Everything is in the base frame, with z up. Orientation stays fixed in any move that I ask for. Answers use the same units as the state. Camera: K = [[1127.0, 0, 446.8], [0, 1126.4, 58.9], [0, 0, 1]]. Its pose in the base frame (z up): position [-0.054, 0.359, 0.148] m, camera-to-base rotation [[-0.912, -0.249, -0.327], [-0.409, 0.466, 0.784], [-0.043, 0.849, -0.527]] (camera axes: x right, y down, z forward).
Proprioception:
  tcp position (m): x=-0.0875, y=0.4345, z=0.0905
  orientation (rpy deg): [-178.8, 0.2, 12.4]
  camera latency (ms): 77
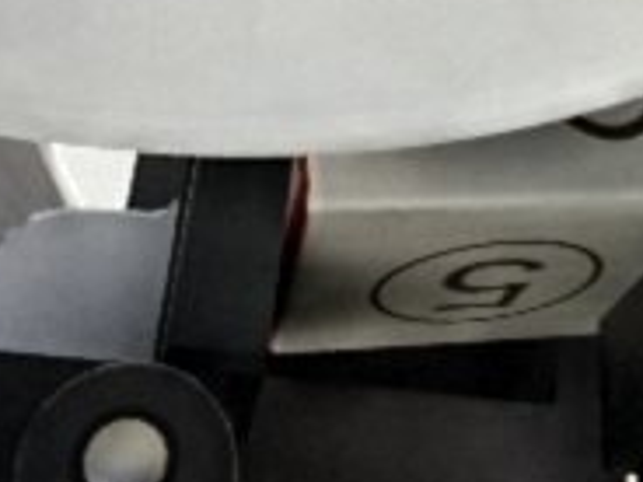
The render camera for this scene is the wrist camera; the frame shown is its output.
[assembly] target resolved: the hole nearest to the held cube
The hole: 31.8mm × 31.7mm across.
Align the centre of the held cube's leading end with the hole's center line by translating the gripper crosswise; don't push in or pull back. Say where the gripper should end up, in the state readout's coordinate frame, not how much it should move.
x=-0.0878, y=0.4344, z=0.0908
